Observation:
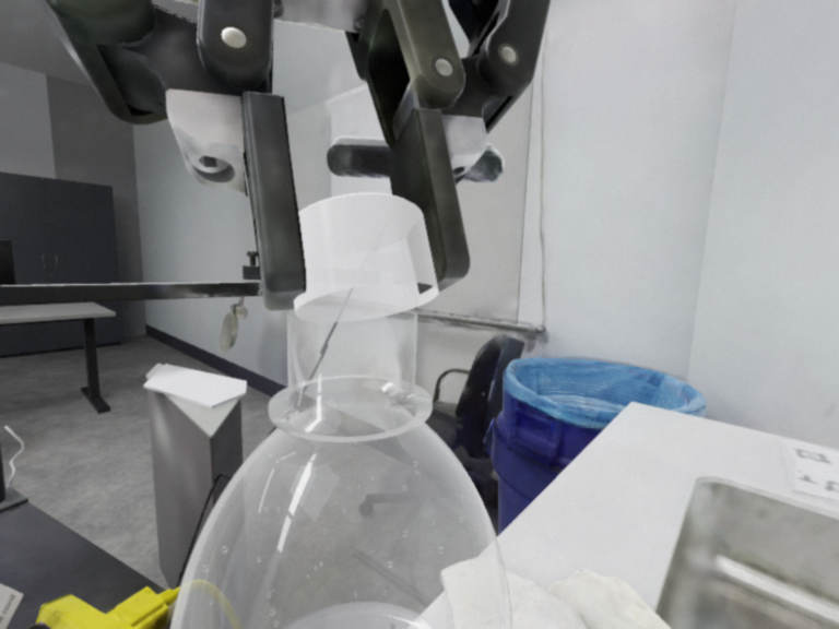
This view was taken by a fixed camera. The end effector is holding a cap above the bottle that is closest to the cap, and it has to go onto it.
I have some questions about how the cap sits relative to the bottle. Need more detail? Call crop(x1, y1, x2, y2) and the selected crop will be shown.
crop(180, 210, 560, 590)
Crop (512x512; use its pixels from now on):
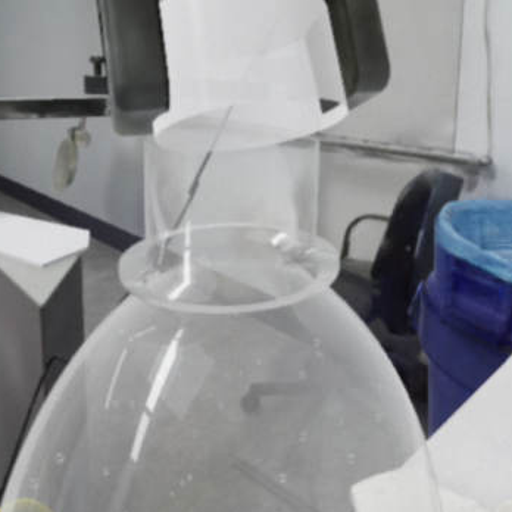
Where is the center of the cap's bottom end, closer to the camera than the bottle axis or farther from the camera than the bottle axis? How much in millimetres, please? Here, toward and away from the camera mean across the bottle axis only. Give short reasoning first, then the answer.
Bottom at (254,128), bottle at (233,251)
Gap along the axis ≈ 18.8 mm
Pushed straight on, it lands at (252,245)
Its miss has a component of 5.6 px farther from the camera
Scale that way ≈ 2.18 px/mm
Offset = 5.6 / 2.18 = 2.6 mm
Answer: 2.6 mm farther
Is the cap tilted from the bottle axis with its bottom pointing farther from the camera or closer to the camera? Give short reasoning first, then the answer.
If it were straight, the cap would be seen about 83° from end-on
It's seen about 103° from end-on
Its rear end leans 103 - 83 = 20° farther from the camera, so its bottom points closer to the camera
Answer: closer
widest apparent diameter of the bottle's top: 222 px
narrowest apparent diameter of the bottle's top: 78 px
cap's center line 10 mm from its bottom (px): (244,68)
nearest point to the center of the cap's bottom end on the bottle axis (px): (234,130)
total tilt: 22°
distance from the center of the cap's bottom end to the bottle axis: 4.0 mm
